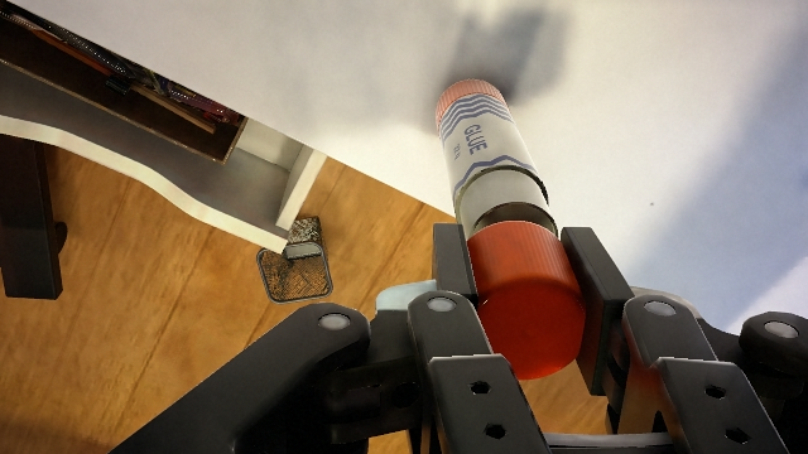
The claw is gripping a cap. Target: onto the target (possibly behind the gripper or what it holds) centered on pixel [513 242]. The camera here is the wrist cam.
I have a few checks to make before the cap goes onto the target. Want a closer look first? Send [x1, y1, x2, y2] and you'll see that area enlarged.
[340, 150, 600, 410]
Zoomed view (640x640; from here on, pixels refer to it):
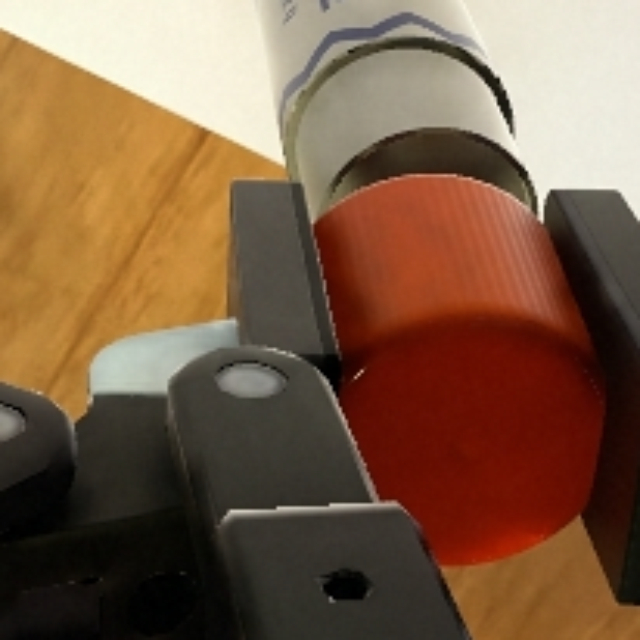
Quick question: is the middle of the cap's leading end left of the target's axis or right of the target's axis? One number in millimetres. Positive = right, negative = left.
-2.7
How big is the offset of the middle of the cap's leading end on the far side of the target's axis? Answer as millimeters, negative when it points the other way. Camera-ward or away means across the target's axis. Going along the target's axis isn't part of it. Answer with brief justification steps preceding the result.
Leading end at (420, 297), target at (426, 227)
Gap along the axis ≈ 16.2 mm
Pushed straight on, it lands at (394, 213)
Its miss has a component of 22.6 px toward the camera
Scale that way ≈ 8.19 px/mm
Offset = 22.6 / 8.19 = 2.8 mm
=> -2.8
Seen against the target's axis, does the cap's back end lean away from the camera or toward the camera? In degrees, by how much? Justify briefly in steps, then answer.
Leading end at (420, 297)
20 mm back along its center line: (453, 419)
If it were straight, that would be at (457, 421)
The difference has a component of 3.1 px toward the camera
At about 9.32 px/mm, that's 3.1 / 9.32 = 0.3 mm
Its back end leans asin(0.3 / 20) = 1° that way, so its leading end points away from the camera
=> toward, 1°
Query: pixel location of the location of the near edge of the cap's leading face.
(382, 179)
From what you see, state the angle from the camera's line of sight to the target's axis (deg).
32°
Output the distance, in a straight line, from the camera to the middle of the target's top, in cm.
18.5 cm
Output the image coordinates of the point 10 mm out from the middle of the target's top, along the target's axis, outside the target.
(443, 277)
